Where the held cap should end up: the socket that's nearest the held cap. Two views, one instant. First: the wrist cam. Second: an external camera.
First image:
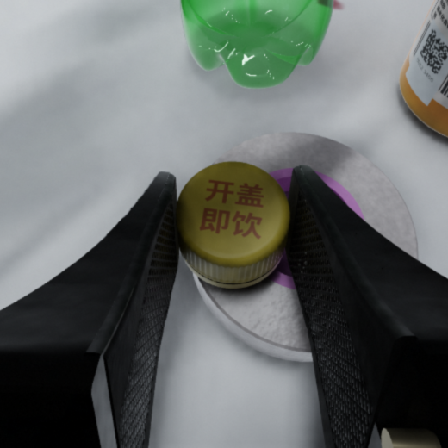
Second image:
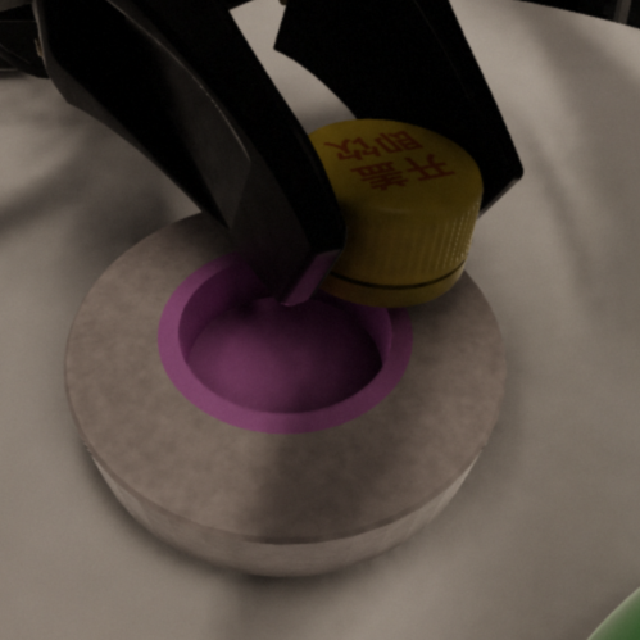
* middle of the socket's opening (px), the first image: [301, 223]
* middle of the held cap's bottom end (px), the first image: [231, 234]
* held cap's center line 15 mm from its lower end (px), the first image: [232, 210]
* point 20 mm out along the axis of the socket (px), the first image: [312, 192]
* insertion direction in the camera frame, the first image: [-0.02, 0.61, 0.79]
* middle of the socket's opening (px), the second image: [285, 323]
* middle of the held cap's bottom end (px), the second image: [376, 243]
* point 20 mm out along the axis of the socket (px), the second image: [285, 216]
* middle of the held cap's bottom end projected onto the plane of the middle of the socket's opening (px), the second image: [374, 260]
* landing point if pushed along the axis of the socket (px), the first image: [231, 239]
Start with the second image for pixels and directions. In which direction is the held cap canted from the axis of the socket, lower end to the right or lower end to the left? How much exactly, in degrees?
left, 1°
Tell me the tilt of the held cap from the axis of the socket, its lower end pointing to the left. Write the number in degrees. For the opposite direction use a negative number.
1
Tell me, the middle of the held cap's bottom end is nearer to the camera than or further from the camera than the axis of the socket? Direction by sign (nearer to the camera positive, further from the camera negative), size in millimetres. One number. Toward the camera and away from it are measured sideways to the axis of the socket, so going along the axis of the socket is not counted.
-16.9
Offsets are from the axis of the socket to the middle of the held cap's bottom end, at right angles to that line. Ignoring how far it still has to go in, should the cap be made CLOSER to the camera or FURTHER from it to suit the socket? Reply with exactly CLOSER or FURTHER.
CLOSER
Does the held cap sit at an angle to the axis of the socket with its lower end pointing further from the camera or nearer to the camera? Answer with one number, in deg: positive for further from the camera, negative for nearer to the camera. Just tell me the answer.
0
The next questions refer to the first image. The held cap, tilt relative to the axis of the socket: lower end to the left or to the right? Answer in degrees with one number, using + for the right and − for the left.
1
